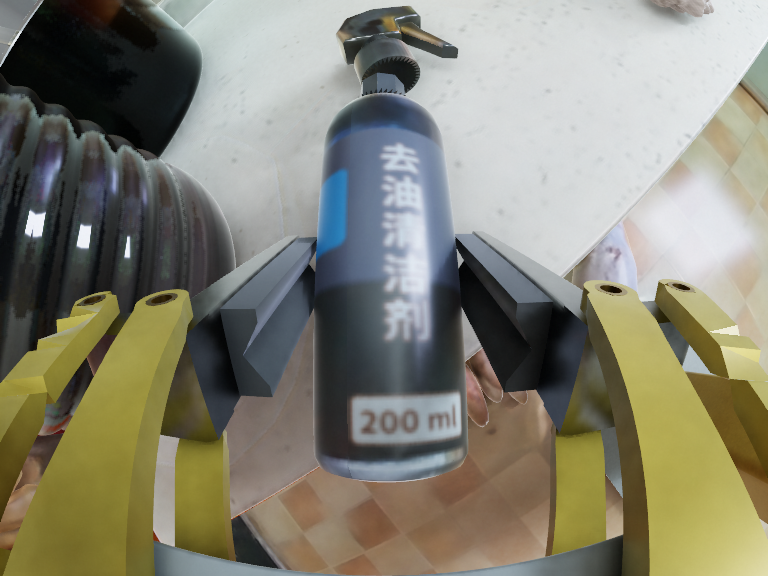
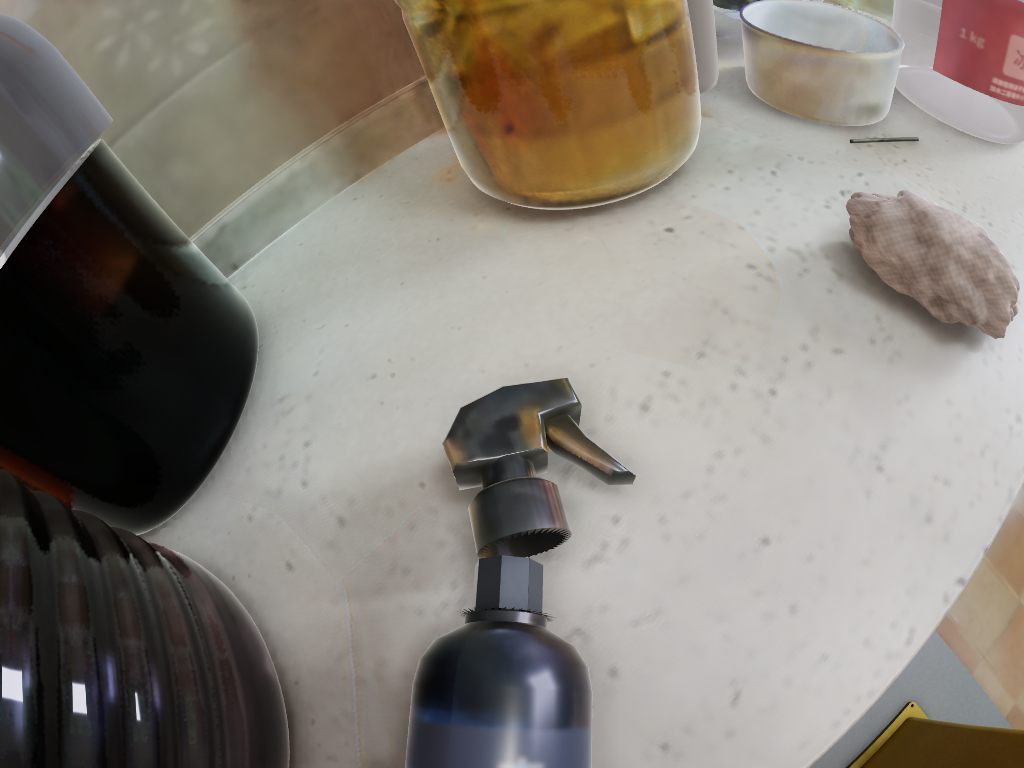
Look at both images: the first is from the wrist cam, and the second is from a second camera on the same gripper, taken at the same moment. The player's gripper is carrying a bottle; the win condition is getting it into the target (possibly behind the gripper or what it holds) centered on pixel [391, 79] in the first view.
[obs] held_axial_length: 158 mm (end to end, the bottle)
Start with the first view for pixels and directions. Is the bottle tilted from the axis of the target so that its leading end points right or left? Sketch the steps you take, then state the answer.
Leading end at (382, 88)
50 mm back along its center line: (384, 171)
If it were straight, that would be at (415, 171)
The difference has a component of 28.7 px left
At about 2.49 px/mm, that's 28.7 / 2.49 = 11.5 mm
Its rear end leans asin(11.5 / 50) = 13° that way, so its leading end points right
Final answer: right

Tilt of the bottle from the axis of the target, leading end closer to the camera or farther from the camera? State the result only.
farther
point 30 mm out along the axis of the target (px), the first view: (410, 122)
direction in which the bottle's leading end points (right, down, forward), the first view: [-0.02, -0.96, 0.28]
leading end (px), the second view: (508, 565)
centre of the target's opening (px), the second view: (524, 546)
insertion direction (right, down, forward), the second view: [-0.21, -0.79, 0.57]
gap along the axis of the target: 5.0 mm
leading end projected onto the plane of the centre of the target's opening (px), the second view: (505, 550)
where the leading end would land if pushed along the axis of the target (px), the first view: (379, 81)

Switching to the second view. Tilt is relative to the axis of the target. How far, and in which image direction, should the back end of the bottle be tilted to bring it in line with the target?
14° to the right
